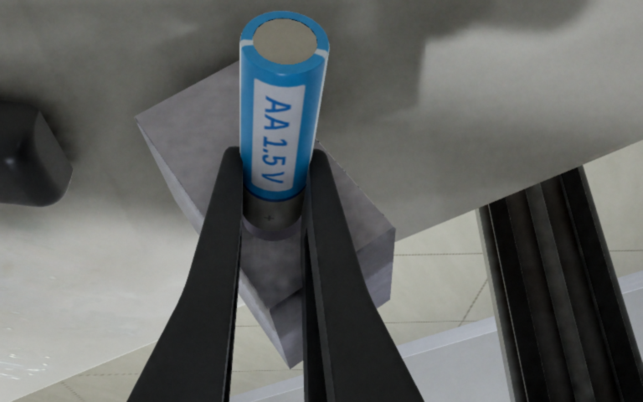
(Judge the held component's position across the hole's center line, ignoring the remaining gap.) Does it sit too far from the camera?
No.
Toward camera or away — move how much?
1.9 mm away from the camera.
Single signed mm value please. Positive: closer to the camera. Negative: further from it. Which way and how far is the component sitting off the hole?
1.9
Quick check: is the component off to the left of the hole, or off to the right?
It's off to the left.
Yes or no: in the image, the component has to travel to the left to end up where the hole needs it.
No
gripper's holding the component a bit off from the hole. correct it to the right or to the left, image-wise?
to the right
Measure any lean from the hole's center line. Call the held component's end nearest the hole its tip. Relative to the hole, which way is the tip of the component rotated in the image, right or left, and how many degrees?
Left, 10 degrees
